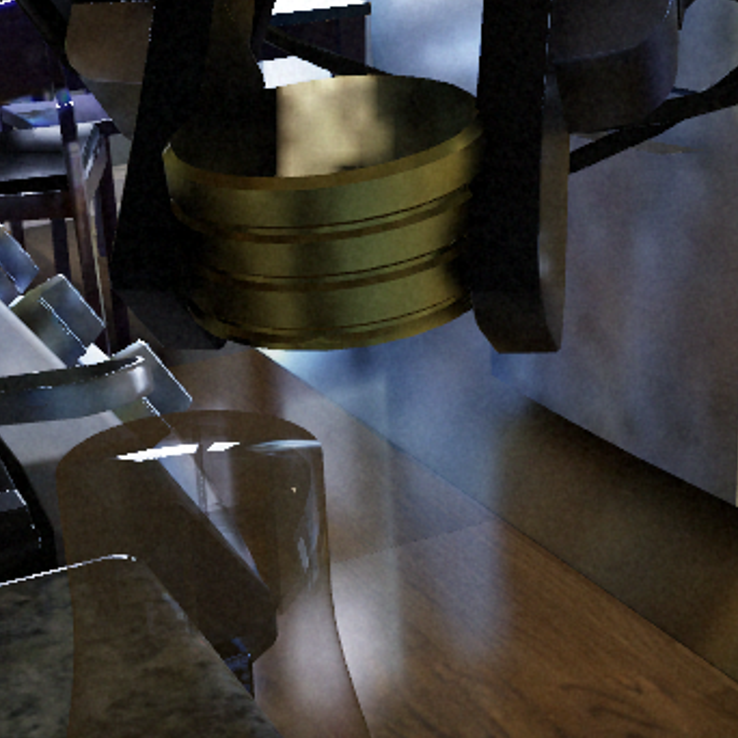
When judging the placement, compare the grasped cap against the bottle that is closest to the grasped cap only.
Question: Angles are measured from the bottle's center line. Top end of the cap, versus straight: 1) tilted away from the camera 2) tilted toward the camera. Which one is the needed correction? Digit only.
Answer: 1
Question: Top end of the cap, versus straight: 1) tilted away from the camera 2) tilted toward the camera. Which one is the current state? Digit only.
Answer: 2
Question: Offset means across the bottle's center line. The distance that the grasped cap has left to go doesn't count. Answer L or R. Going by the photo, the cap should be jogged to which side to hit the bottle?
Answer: L
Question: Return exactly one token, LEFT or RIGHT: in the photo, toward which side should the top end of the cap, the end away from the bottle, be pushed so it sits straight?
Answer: RIGHT
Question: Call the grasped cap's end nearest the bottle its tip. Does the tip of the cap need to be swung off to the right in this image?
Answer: No.
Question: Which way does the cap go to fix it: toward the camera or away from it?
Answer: Away from the camera, 6.3 mm.
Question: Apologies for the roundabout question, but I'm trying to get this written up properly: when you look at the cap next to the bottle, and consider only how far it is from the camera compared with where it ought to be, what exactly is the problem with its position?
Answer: It's too close to the camera
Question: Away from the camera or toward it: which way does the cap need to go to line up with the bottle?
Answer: away
